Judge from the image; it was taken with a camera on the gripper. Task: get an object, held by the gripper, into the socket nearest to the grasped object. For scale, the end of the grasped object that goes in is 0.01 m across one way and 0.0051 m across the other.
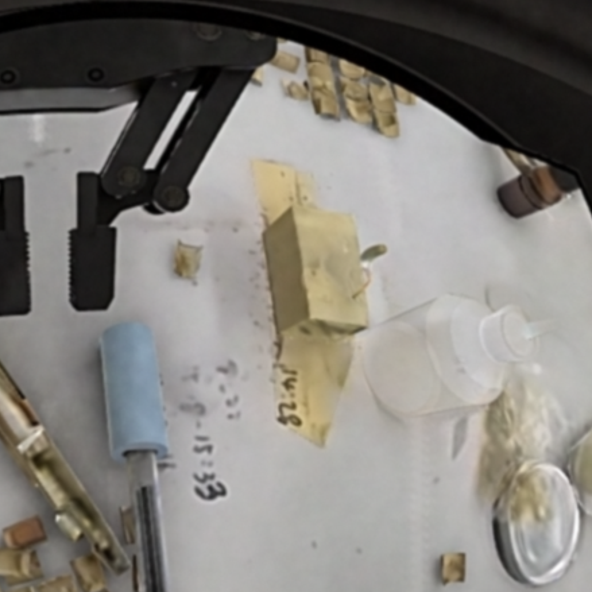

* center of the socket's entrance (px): [139, 453]
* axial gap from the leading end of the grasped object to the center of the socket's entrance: 1.0 mm
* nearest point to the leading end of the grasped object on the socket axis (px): [140, 455]
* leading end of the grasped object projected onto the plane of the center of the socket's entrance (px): [140, 450]
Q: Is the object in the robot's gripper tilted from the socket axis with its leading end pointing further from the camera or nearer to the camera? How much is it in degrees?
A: 1° nearer
